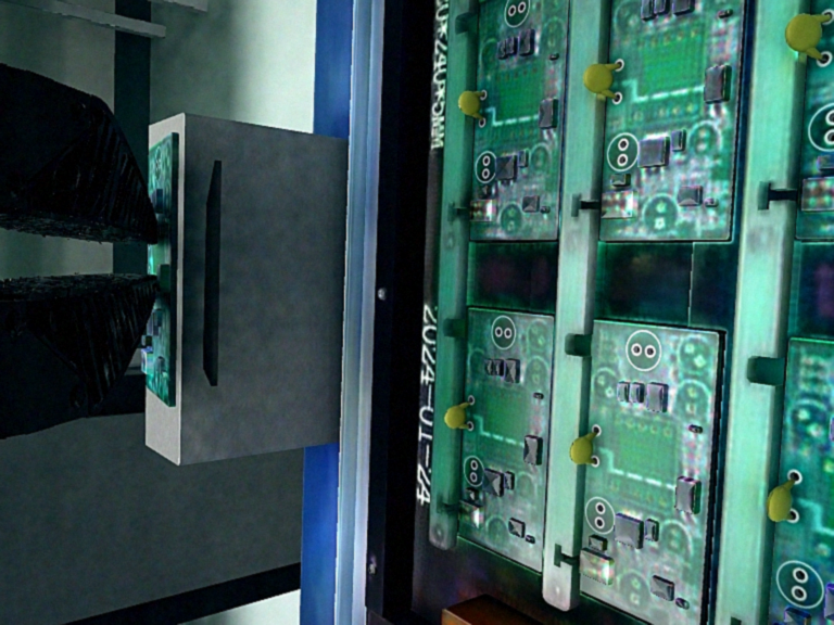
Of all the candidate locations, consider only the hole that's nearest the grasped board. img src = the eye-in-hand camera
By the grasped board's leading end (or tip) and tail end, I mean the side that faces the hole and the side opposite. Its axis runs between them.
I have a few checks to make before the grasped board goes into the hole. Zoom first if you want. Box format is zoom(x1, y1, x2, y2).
zoom(0, 60, 500, 560)
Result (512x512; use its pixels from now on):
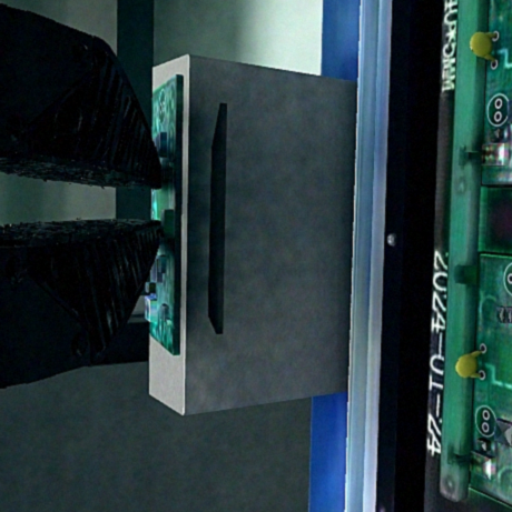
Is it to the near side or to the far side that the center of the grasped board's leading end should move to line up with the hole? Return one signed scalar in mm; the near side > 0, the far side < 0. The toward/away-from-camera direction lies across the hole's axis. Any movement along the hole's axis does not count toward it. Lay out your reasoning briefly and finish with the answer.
Leading end at (150, 214), hole at (217, 219)
Gap along the axis ≈ 1.9 mm
Pushed straight in, it lands at (148, 214)
Its miss has a component of 68.8 px to the near side
Scale that way ≈ 3.48 px/mm
Offset = 68.8 / 3.48 = 19.8 mm
So: -19.8
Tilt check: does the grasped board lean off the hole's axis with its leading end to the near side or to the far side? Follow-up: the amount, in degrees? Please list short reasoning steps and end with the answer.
If it were straight, the grasped board would be seen about 18° from end-on
It's seen about 9° from end-on
Its tail end leans 18 - 9 = 9° to the near side, so its leading end points to the far side
So: Far side, 9 deg
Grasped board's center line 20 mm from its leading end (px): (165, 215)
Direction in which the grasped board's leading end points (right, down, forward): [-0.50, -0.07, 0.86]
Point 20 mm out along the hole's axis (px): (247, 221)
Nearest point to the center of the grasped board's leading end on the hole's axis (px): (219, 219)
